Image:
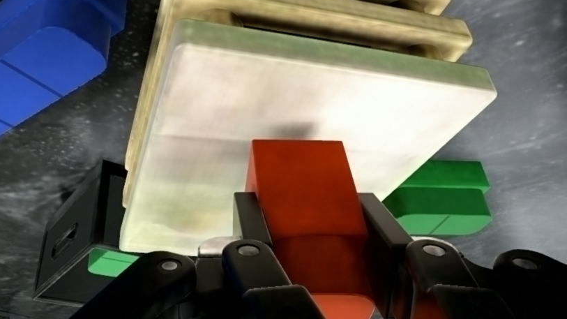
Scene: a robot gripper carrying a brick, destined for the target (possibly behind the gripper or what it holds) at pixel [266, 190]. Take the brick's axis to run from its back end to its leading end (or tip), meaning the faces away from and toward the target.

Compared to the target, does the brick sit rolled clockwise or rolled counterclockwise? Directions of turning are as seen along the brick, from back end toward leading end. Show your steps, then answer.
Across its leading end, its midline runs from (237, 245) to (310, 246)
Matched to the target, that would run from (238, 241) to (308, 250)
So it's rolled about 11° counterclockwise
Final answer: Counterclockwise

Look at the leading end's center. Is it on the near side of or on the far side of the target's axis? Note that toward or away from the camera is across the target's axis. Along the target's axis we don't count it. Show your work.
Leading end at (273, 245), target at (266, 190)
Gap along the axis ≈ 21.7 mm
Pushed straight on, it lands at (268, 198)
Its miss has a component of 8.4 px to the far side
Scale that way ≈ 1.06 px/mm
Offset = 8.4 / 1.06 = 7.9 mm
Final answer: Far side

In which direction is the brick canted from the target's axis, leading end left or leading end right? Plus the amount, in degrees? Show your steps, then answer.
Leading end at (273, 245)
10 mm back along its center line: (276, 267)
If it were straight, that would be at (276, 269)
The difference has a component of 0.5 px right
At about 2.48 px/mm, that's 0.5 / 2.48 = 0.2 mm
Its back end leans asin(0.2 / 10) = 1° that way, so its leading end points left
Final answer: Left, 1°

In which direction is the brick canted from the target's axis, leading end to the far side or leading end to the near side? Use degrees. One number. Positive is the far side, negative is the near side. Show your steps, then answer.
Leading end at (273, 245)
10 mm back along its center line: (276, 267)
If it were straight, that would be at (276, 269)
The difference has a component of 1.7 px to the near side
At about 0.86 px/mm, that's 1.7 / 0.86 = 2.0 mm
Its back end leans asin(2.0 / 10) = 12° that way, so its leading end points to the far side
Final answer: 12
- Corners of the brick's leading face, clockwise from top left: (251, 138), (342, 140), (288, 317), (227, 317)
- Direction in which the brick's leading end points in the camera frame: [-0.02, -0.68, 0.73]
